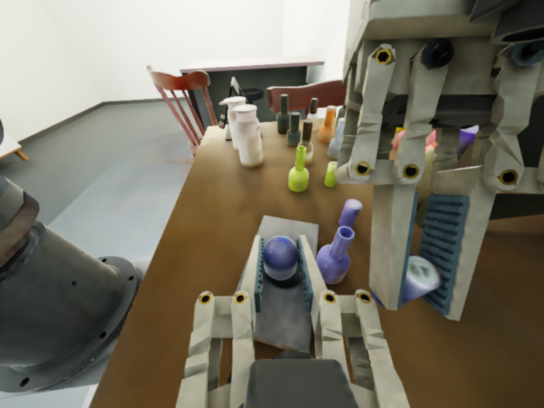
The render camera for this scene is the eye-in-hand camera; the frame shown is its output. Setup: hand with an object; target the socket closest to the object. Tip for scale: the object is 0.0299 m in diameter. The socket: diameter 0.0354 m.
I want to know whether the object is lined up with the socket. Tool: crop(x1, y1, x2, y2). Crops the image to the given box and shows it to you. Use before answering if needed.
crop(230, 230, 330, 330)
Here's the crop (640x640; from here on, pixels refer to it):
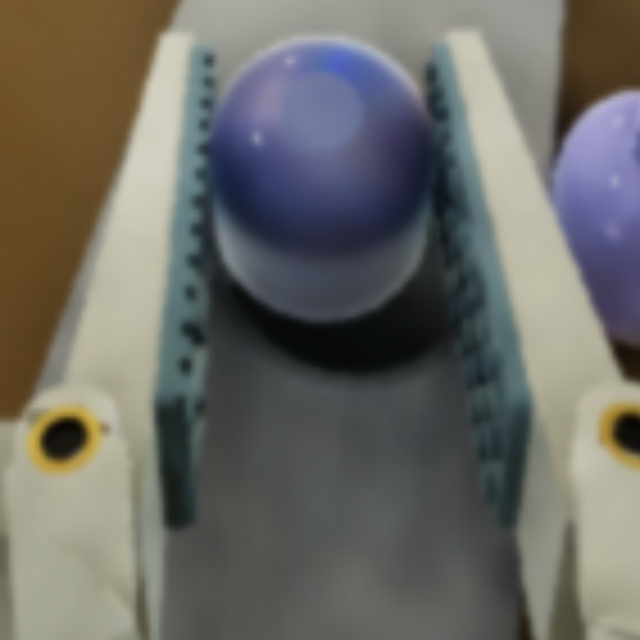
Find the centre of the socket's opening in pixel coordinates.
[350, 241]
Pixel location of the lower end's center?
[320, 216]
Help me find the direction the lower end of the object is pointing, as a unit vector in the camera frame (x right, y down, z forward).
[0.03, 0.66, 0.75]
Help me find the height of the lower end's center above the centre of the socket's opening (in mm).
0.9 mm
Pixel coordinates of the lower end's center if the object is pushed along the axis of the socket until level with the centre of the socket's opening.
[320, 219]
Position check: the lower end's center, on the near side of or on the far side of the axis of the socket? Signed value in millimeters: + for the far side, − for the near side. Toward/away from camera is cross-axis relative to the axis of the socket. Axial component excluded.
3.1
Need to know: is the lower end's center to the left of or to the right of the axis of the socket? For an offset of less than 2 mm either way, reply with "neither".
Left
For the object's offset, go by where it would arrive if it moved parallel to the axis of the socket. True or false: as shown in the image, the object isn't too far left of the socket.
False
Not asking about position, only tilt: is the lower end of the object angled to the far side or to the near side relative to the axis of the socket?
Far side
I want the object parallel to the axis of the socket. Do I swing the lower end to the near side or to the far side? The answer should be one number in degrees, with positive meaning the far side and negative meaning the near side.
-4.0
